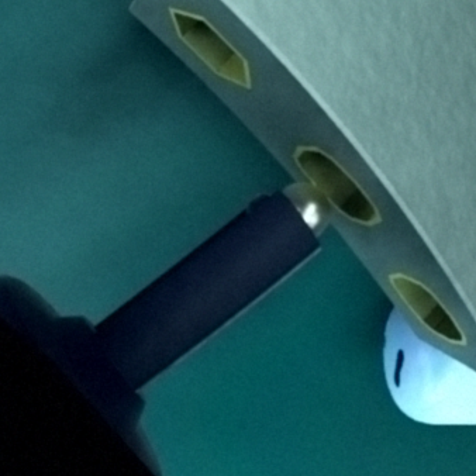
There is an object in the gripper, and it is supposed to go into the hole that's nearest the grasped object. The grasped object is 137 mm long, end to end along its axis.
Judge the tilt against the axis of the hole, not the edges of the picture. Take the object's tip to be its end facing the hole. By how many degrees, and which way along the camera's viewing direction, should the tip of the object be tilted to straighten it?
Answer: 3.5° toward the camera
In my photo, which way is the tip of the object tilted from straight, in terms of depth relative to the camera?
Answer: Away from the camera
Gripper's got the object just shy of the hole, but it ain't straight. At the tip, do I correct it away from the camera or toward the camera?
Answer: Toward
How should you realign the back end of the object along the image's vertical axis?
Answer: Tilt it down
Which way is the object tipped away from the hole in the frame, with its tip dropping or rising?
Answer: dropping
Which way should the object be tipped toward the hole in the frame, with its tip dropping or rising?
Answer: rising
